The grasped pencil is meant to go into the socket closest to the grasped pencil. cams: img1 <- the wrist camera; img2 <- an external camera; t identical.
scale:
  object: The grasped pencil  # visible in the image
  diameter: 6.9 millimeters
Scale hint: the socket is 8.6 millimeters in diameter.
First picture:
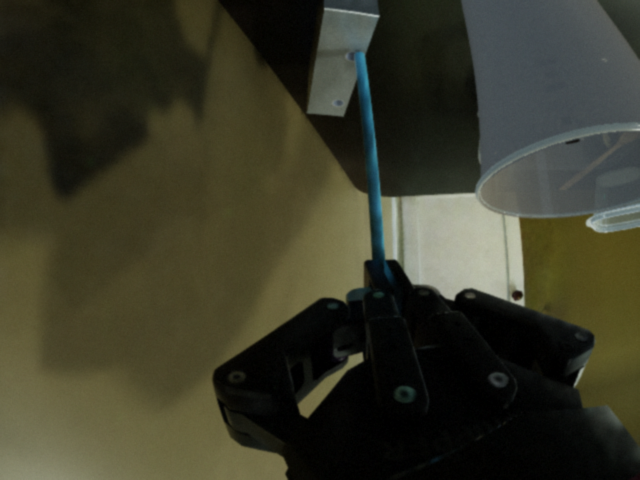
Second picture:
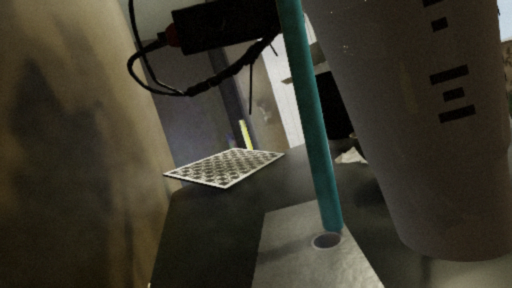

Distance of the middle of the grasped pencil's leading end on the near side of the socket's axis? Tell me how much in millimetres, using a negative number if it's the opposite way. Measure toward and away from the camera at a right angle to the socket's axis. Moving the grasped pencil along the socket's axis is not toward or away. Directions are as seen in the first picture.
3.5
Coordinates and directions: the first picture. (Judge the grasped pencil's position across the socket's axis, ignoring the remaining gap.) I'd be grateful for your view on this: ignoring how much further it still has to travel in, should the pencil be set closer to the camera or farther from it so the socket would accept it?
farther
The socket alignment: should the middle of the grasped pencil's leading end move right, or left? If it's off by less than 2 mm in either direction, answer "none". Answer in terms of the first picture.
Left
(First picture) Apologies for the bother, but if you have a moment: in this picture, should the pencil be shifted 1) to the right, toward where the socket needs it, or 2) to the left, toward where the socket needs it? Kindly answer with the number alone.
2
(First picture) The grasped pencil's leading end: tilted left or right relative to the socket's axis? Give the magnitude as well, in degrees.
Left, 3.5°
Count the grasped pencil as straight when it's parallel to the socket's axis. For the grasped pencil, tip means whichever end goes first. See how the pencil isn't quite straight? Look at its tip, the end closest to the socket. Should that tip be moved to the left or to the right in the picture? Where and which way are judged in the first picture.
Right
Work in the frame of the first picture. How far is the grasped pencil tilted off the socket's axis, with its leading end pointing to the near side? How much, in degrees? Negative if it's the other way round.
5.1
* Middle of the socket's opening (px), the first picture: [352, 56]
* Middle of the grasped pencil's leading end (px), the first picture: [359, 54]
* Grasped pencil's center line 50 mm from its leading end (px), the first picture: [367, 120]
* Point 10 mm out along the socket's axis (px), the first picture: [353, 67]
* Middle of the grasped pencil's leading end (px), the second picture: [333, 227]
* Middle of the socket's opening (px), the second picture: [326, 240]
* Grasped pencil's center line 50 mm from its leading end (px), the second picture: [303, 79]
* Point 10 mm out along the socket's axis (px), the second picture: [318, 211]
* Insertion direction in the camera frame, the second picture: [0.30, 0.95, 0.06]
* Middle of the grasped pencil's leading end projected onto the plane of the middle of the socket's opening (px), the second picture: [334, 231]
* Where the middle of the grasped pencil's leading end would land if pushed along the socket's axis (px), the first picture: [359, 52]
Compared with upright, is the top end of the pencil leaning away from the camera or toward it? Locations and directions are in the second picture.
toward
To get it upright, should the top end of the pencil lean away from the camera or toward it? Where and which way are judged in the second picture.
away
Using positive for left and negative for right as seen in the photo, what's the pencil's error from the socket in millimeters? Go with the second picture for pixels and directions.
-3.2 mm
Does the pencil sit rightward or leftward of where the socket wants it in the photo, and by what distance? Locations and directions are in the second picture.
Rightward, 3.2 mm
